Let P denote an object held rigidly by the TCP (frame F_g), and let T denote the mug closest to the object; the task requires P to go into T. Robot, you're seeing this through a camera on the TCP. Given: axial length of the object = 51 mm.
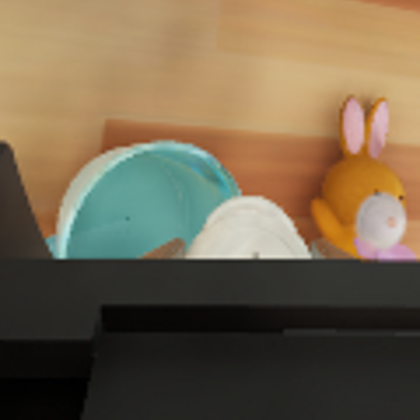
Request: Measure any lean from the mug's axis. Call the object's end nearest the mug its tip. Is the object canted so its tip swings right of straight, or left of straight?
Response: Right
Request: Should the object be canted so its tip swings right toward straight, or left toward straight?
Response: Left
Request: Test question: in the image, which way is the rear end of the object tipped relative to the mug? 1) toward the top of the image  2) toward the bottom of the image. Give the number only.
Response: 1
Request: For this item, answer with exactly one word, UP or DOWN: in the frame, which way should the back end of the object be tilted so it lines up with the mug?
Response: DOWN
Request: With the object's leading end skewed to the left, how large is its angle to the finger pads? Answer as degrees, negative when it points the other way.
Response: 0.0
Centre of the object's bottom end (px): (248, 251)
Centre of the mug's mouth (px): (160, 246)
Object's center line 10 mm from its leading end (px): (248, 256)
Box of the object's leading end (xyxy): [197, 195, 299, 309]
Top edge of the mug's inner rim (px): (162, 147)
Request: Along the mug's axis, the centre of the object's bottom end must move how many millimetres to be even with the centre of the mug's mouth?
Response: Hard to tell at this size: probably 0 to 18 mm. A closer look would settle it.
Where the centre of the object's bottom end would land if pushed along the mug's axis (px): (227, 238)
